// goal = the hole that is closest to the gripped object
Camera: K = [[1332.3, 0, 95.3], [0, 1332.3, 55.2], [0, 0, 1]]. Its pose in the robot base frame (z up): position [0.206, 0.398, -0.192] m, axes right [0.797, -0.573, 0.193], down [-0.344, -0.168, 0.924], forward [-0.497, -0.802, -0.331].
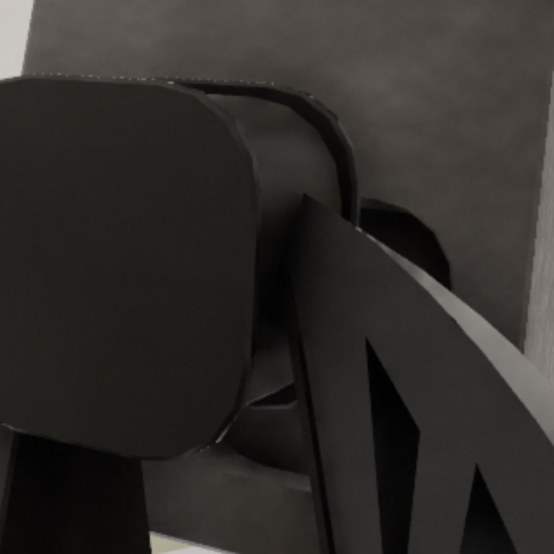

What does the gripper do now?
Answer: Tilt the gripped object's rear end 11° toward the top of the picture and 4° to the near side, pivoting on its leading end. Move the gripped object 7.7 mm toward the bottom of the picture. Then guide it straight in.
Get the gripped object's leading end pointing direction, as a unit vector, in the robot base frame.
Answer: [-0.01, -0.99, -0.15]
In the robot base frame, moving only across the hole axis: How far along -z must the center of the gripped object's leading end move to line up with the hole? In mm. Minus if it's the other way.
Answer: -6.8
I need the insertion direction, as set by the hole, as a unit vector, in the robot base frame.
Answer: [-0.15, -0.99, 0.00]
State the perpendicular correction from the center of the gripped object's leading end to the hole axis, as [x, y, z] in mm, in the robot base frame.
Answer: [-3.6, 0.5, 6.8]
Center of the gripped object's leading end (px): (214, 236)
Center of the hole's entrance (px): (299, 336)
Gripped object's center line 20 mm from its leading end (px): (91, 260)
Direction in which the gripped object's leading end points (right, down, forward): [0.53, 0.03, 0.85]
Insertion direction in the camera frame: [0.45, 0.22, 0.87]
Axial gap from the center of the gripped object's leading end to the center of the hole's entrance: 28.4 mm
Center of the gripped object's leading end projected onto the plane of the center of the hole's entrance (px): (315, 263)
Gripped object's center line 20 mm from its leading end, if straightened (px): (112, 209)
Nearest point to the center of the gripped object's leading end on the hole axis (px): (193, 324)
